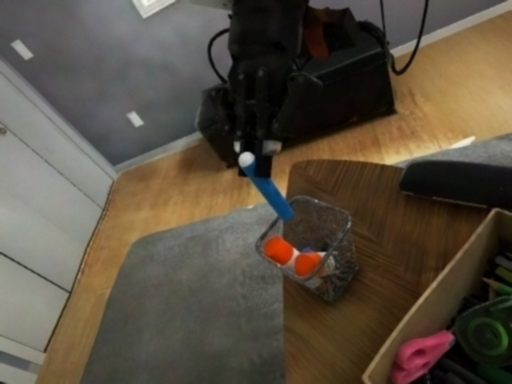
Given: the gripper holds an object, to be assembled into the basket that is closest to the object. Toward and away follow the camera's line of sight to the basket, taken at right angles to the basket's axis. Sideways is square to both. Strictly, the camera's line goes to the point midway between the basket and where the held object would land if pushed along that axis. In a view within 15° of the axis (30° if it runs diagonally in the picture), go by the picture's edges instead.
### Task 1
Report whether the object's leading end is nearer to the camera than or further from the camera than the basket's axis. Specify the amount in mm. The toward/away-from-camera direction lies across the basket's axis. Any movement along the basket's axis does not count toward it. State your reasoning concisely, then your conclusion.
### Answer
Leading end at (287, 215), basket at (300, 233)
Gap along the axis ≈ 20.4 mm
Pushed straight in, it lands at (293, 224)
Its miss has a component of 10.7 px further from the camera
Scale that way ≈ 0.63 px/mm
Offset = 10.7 / 0.63 = 17.0 mm
Answer: 17.0 mm further
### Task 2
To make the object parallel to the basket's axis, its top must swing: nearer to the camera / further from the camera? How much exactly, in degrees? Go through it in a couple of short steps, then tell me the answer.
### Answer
If it were straight, the object would be seen about 44° from end-on
It's seen about 45° from end-on
Its top leans 45 - 44 = 1° further from the camera, so its leading end points nearer to the camera
Answer: 1 degree nearer
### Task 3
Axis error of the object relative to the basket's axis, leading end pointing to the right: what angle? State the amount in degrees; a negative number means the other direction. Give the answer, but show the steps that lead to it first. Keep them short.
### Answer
Leading end at (287, 215)
50 mm back along its center line: (268, 189)
If it were straight, that would be at (268, 189)
The difference has a component of 0.5 px to the left
At about 0.91 px/mm, that's 0.5 / 0.91 = 0.5 mm
Its top leans asin(0.5 / 50) = 1° that way, so its leading end points to the right
Answer: +1
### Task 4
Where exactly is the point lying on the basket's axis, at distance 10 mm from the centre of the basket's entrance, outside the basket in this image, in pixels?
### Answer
(296, 228)
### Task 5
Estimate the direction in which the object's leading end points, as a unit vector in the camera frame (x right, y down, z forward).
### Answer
[0.48, 0.61, 0.63]
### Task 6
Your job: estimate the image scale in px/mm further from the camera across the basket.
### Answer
0.6
